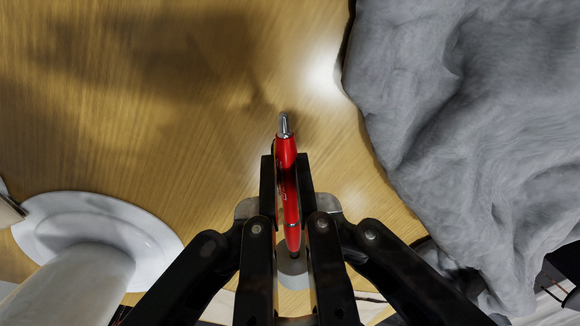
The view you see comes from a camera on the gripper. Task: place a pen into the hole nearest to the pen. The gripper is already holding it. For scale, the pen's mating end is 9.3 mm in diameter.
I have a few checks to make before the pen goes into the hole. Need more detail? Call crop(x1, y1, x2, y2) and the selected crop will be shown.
crop(240, 210, 340, 310)
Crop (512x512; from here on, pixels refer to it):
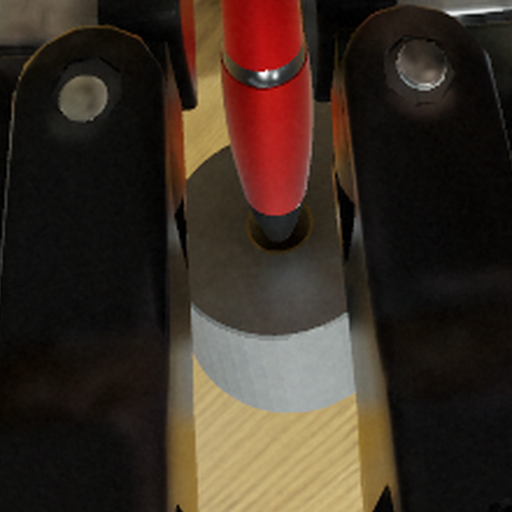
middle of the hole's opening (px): (279, 223)
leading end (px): (278, 230)
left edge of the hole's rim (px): (249, 229)
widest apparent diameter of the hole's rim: 61 px
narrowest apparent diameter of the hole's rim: 53 px
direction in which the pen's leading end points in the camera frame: [0.05, 0.78, 0.62]
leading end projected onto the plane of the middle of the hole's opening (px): (281, 247)

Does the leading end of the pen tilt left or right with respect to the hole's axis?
left

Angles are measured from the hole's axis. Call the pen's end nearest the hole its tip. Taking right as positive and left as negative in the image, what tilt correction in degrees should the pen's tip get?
3°

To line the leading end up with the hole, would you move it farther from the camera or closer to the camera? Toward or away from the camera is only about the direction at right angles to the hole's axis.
farther

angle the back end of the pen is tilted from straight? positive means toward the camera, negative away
+8°
